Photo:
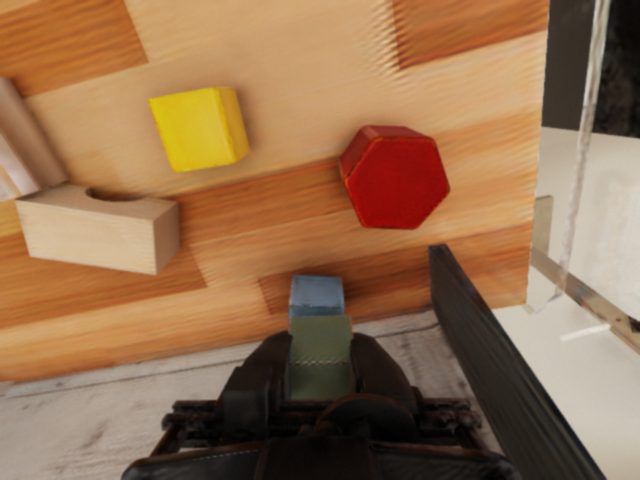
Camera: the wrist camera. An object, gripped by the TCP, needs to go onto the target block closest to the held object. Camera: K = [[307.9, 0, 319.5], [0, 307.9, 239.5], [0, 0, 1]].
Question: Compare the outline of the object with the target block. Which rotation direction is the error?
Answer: Counterclockwise
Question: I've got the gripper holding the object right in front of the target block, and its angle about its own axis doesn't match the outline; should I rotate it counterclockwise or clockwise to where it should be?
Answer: Rotate it 7° clockwise.
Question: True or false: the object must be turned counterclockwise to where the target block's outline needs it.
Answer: False
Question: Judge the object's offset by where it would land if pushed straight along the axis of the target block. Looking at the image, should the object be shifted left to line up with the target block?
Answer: Yes
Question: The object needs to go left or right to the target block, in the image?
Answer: Left
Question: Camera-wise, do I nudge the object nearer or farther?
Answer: farther
